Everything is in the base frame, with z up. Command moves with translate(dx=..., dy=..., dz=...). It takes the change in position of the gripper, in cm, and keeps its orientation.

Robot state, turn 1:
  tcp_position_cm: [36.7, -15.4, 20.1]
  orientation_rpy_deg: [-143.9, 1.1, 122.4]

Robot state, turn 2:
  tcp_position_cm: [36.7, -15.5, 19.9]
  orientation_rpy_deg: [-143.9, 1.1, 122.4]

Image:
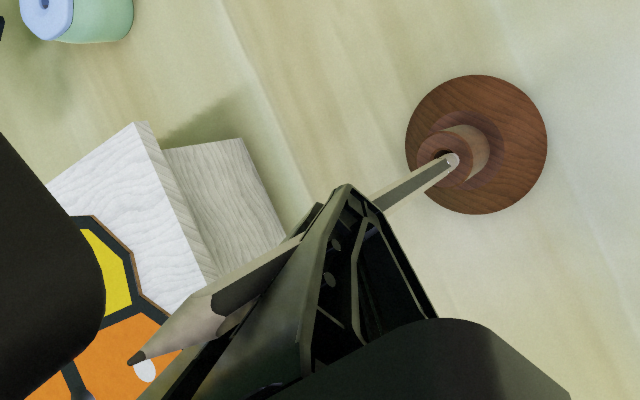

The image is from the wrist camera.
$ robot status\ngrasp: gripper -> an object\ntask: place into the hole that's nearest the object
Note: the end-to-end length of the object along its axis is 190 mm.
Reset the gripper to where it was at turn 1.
translate(dx=0.0, dy=0.1, dz=0.2)
